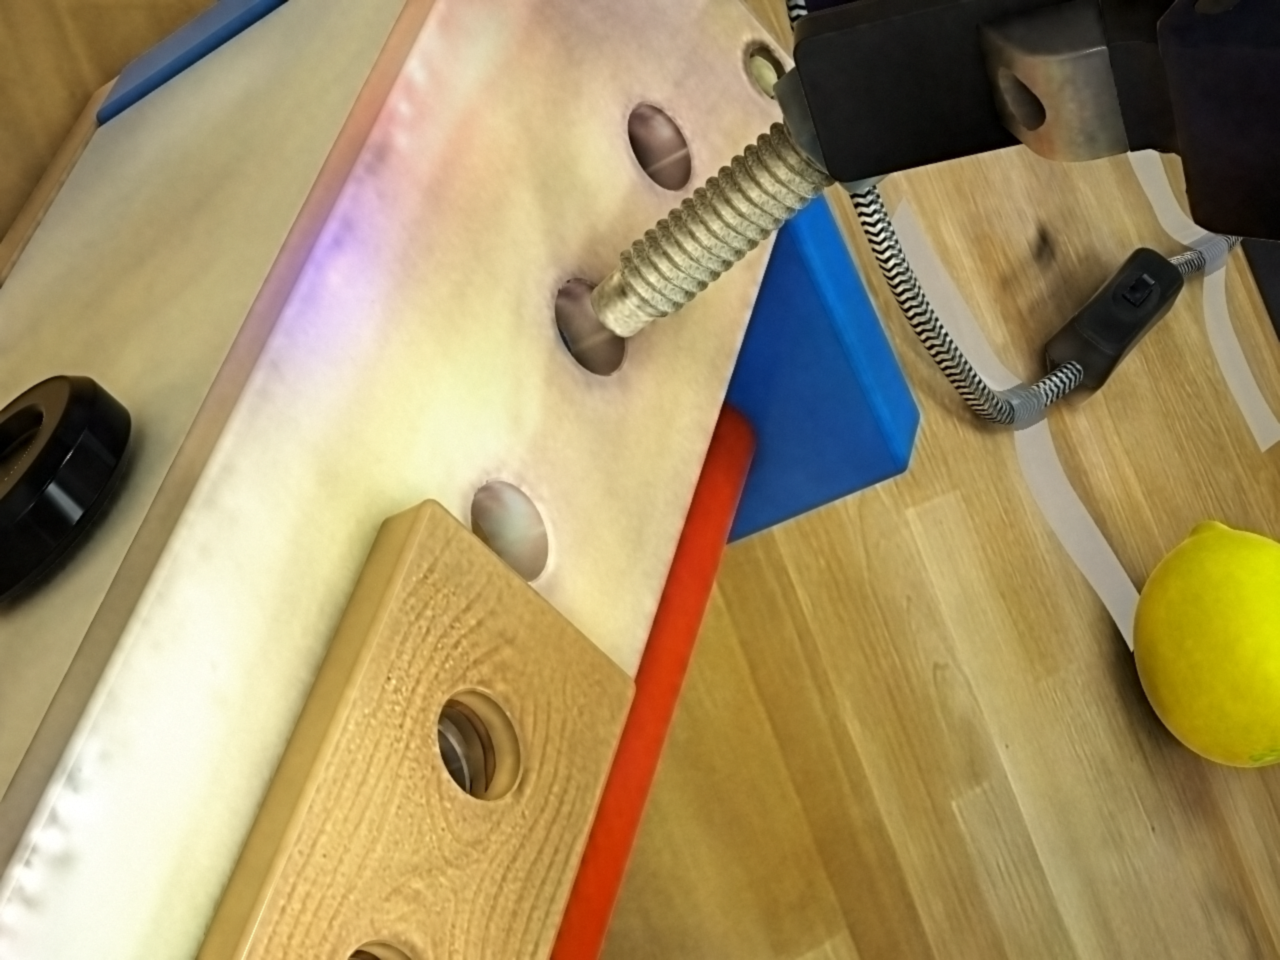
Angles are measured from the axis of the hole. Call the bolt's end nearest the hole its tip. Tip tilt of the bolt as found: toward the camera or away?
As found, the tip is tilted 9° toward the camera.

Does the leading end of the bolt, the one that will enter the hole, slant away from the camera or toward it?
toward

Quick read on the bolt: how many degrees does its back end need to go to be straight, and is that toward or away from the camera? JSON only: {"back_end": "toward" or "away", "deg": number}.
{"back_end": "toward", "deg": 9}

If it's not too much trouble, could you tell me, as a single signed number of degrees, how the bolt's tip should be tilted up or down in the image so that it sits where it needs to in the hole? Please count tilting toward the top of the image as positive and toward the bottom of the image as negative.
+12°

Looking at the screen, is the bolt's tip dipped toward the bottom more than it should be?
Yes
